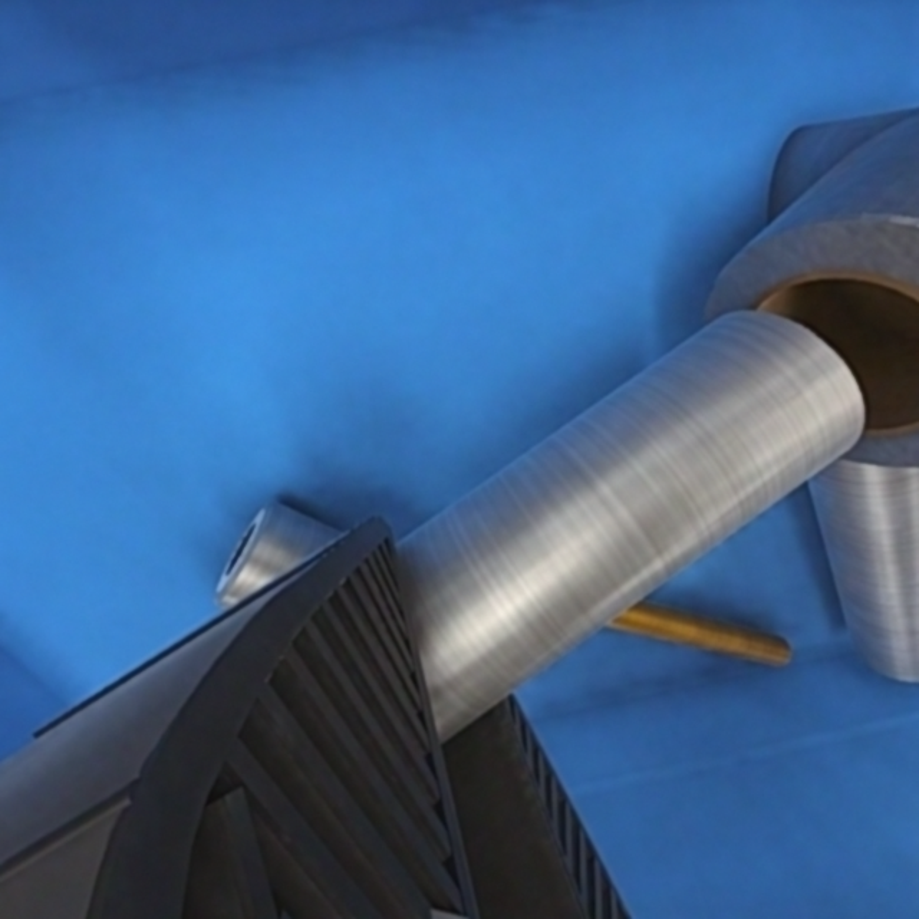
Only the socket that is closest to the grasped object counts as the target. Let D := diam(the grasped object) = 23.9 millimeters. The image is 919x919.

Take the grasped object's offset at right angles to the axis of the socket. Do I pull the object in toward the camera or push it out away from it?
Push it out away from the camera, 0.7 mm.

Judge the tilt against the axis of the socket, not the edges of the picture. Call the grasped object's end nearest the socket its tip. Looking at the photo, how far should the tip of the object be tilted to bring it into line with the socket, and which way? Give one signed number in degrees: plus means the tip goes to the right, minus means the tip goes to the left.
-9°

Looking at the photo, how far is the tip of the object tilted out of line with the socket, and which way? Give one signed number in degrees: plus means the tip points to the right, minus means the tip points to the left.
9°

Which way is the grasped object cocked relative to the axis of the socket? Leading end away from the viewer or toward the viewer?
toward

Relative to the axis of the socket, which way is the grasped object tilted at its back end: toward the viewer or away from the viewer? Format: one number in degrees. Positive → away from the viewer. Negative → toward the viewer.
5
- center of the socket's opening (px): (836, 360)
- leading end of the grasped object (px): (776, 383)
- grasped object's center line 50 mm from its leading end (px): (481, 592)
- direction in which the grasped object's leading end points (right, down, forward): [0.82, -0.57, 0.04]

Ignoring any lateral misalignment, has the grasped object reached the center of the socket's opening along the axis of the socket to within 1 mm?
no
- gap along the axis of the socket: 9.2 mm
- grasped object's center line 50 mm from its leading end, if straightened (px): (518, 642)
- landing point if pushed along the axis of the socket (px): (815, 343)
